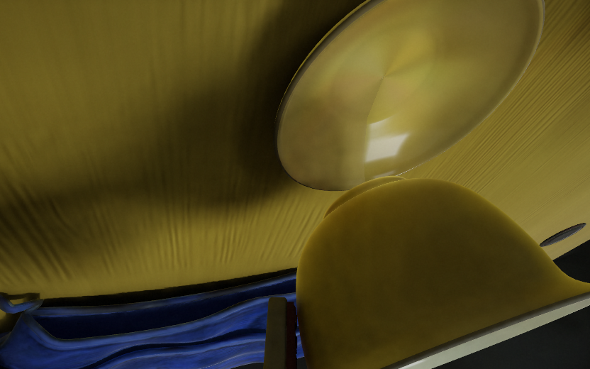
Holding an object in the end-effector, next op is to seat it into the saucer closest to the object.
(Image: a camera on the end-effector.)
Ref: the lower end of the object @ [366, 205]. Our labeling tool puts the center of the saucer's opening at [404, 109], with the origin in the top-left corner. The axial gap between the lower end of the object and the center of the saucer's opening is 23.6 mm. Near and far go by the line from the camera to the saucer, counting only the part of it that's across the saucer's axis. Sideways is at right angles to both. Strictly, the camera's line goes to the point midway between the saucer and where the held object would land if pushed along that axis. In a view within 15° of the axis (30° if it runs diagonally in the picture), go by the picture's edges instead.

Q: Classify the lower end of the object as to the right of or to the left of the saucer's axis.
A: left
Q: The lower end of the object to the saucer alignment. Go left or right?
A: right
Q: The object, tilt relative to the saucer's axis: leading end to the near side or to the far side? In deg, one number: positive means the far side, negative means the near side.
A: +1
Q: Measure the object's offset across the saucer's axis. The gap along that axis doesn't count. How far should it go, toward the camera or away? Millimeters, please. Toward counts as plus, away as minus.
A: +4.2 mm
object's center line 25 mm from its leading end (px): [397, 267]
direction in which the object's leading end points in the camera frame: [-0.31, -0.84, 0.45]
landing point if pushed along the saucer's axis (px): [340, 154]
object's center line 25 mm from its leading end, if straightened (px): [397, 267]
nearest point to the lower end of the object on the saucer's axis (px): [437, 160]
